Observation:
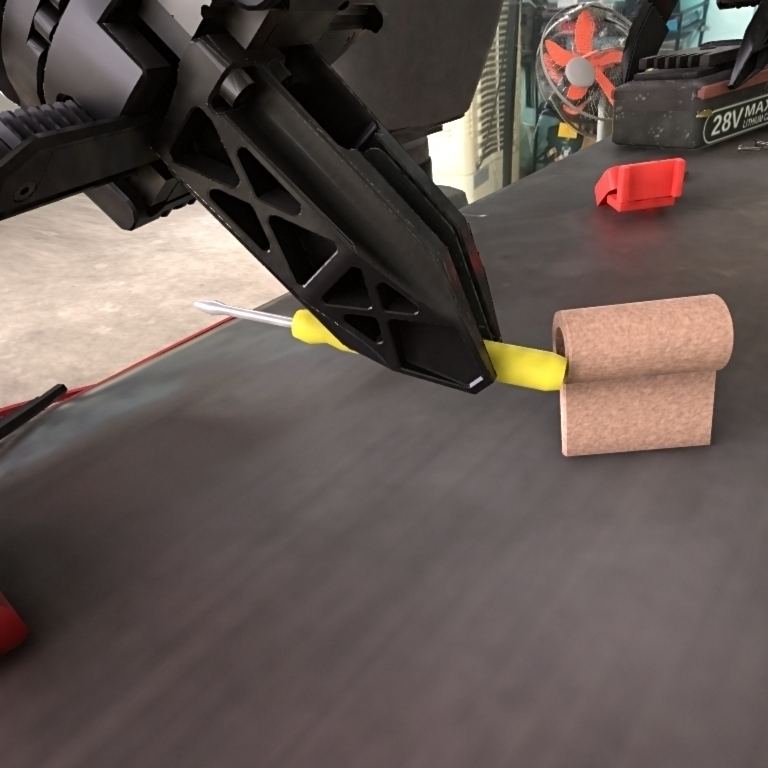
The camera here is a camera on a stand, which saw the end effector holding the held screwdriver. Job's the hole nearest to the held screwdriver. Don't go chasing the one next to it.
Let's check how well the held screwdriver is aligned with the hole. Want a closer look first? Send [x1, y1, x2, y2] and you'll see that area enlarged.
[460, 270, 630, 440]
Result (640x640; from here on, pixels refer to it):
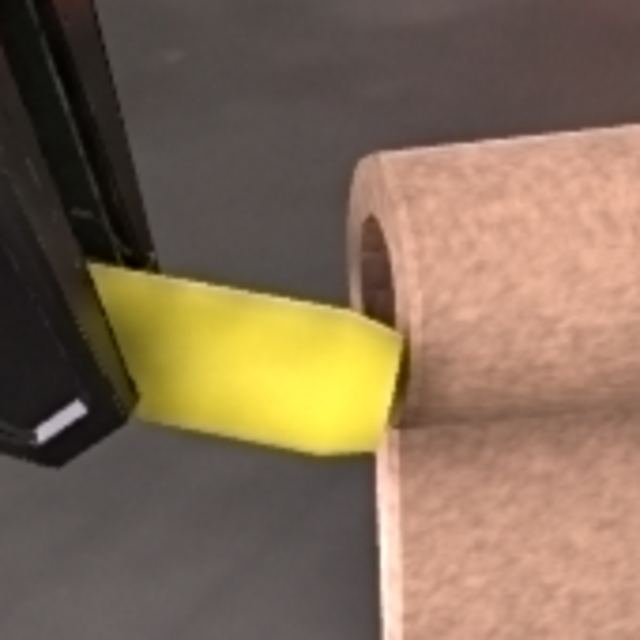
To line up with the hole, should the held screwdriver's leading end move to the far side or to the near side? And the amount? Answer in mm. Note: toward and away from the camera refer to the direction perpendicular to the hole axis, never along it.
far side, 7.2 mm
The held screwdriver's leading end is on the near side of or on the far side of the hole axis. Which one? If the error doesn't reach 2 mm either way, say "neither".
near side
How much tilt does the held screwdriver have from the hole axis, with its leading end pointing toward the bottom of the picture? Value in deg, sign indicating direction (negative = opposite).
17
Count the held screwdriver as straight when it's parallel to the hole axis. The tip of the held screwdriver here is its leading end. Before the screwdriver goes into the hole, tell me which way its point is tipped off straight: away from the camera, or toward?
Toward
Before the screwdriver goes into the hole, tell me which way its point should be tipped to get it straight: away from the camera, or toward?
Away
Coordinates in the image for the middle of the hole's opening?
(377, 292)
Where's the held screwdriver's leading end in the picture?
(389, 393)
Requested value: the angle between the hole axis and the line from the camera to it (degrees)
78°
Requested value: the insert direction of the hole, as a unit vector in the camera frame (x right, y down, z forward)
[0.99, -0.10, -0.10]
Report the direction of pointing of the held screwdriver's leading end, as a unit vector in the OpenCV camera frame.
[0.95, 0.20, -0.24]
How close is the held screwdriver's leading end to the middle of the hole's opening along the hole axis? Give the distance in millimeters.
1.3 mm
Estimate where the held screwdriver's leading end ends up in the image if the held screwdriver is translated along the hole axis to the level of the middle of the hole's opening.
(414, 390)
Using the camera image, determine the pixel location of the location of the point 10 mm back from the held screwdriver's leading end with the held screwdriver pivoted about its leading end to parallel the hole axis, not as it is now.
(210, 410)
